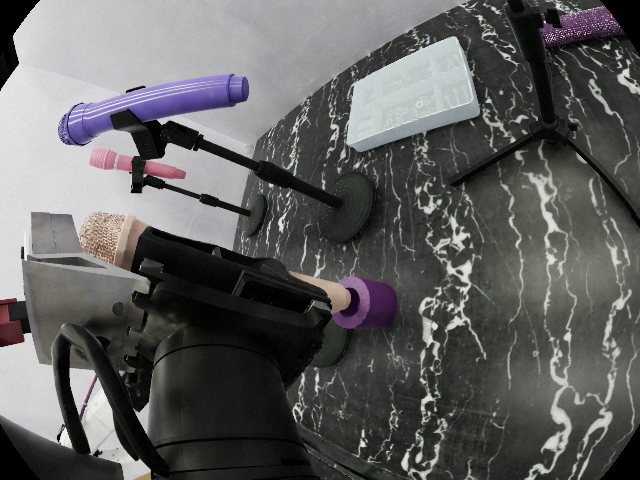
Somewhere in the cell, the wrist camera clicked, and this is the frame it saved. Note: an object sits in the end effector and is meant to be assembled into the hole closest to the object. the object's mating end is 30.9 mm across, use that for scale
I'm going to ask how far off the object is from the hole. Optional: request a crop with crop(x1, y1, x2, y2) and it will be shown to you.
crop(290, 230, 390, 330)
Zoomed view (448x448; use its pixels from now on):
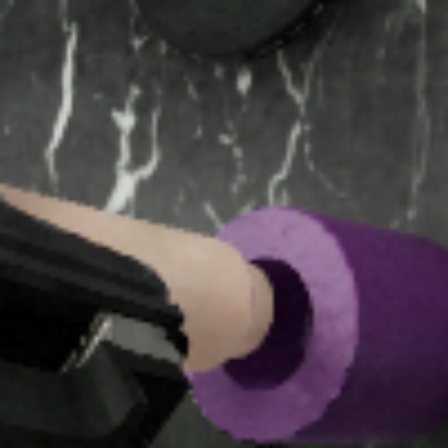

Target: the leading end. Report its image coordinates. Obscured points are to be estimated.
(240, 310)

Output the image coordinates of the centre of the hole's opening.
(261, 323)

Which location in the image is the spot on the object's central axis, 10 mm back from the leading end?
(209, 305)

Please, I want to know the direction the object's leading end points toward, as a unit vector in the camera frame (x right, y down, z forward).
[0.74, 0.26, 0.61]

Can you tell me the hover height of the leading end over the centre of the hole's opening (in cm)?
0.7

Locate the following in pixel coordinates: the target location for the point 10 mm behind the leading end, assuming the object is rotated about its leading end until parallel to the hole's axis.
(209, 306)

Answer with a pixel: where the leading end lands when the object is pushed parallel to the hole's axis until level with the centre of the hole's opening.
(262, 312)
